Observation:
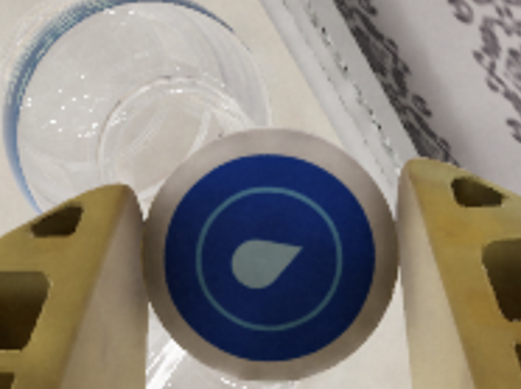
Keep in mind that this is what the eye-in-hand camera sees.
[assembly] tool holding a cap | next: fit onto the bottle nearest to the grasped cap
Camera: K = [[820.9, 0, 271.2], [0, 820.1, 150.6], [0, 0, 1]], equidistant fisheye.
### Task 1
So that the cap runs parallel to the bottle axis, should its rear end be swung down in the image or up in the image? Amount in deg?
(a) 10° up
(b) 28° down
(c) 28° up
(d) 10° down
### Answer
d
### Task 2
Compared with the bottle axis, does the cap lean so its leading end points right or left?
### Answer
Right
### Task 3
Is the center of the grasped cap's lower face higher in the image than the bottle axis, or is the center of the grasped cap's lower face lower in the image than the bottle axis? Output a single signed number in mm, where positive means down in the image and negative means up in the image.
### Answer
1.8
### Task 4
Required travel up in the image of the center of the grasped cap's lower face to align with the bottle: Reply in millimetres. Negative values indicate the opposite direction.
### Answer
1.8
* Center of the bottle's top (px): x=197, y=172
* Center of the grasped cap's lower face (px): x=273, y=243
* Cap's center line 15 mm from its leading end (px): x=268, y=259
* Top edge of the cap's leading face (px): x=273, y=126
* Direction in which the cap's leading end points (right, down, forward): [0.03, -0.01, 1.00]
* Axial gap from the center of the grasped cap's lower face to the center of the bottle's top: 36.6 mm
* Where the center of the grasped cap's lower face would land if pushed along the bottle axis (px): x=199, y=182
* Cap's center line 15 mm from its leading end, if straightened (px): x=318, y=279
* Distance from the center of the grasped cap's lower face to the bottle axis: 1.8 mm
